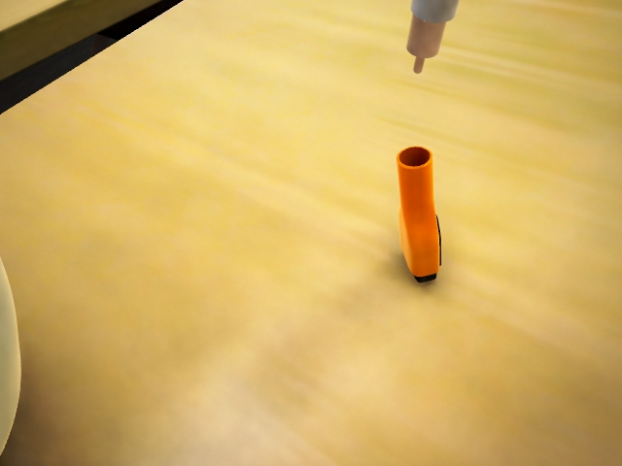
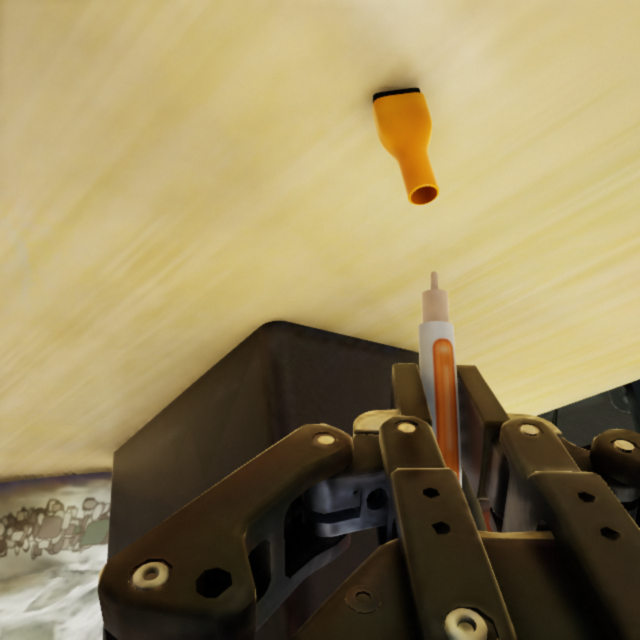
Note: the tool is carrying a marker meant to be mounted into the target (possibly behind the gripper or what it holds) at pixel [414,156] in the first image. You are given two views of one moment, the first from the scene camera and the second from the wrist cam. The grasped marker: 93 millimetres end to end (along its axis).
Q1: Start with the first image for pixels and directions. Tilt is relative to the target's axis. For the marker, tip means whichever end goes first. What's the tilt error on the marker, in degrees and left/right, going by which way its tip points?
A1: 12° left

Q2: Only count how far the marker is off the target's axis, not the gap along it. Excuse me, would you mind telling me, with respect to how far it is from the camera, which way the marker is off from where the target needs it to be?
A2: Too near the camera

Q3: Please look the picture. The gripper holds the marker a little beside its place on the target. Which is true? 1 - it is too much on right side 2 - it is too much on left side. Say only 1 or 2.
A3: 1

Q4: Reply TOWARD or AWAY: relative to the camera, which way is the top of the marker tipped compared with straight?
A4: TOWARD
